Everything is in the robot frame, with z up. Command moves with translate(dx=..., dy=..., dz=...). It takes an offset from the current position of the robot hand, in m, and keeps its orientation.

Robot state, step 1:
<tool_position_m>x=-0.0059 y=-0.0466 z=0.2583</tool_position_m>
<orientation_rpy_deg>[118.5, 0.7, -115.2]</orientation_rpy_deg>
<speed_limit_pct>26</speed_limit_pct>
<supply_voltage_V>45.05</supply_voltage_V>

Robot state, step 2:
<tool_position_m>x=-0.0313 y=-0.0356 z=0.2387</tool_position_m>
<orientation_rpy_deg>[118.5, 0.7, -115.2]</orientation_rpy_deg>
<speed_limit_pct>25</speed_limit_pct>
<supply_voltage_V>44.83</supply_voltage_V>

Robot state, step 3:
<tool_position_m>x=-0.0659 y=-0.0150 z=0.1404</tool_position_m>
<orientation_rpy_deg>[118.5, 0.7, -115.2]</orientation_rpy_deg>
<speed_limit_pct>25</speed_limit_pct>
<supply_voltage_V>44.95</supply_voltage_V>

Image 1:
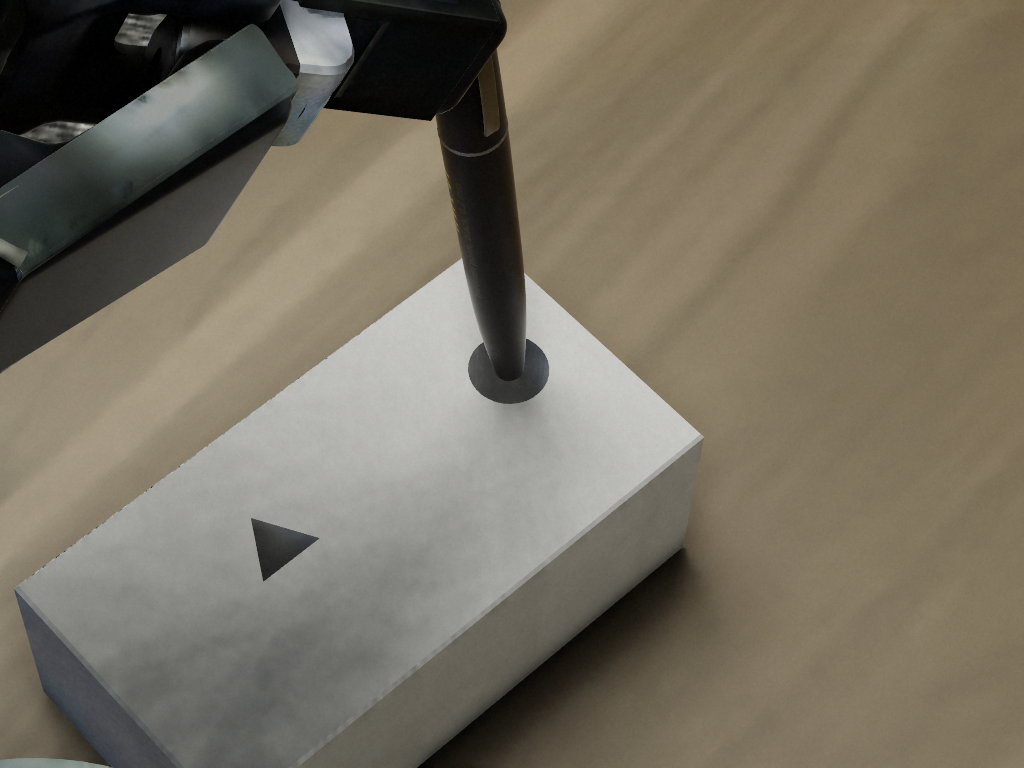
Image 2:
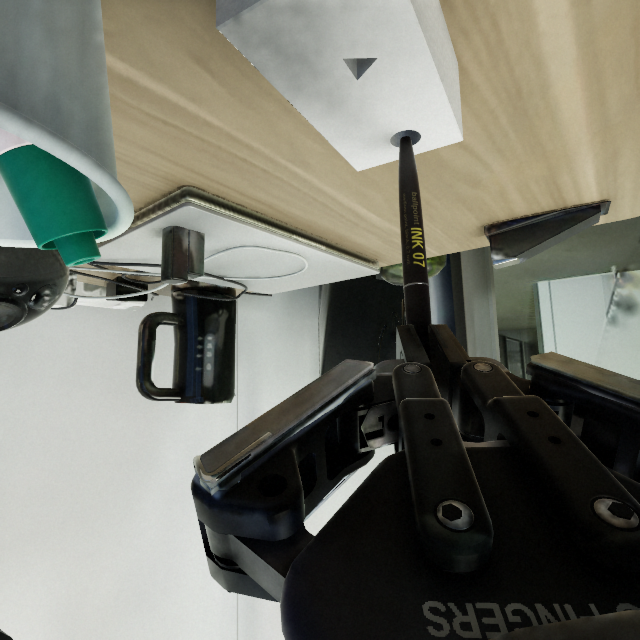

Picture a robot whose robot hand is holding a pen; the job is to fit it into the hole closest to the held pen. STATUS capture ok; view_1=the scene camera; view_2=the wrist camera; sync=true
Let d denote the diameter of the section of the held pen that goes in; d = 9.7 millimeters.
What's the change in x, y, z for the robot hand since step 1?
x=-0.0600 y=0.0316 z=-0.1179
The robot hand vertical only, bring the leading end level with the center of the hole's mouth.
translate(dx=0.0000, dy=0.0000, dz=-0.0003)
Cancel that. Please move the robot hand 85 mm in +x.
translate(dx=0.0850, dy=0.0000, dz=0.0000)
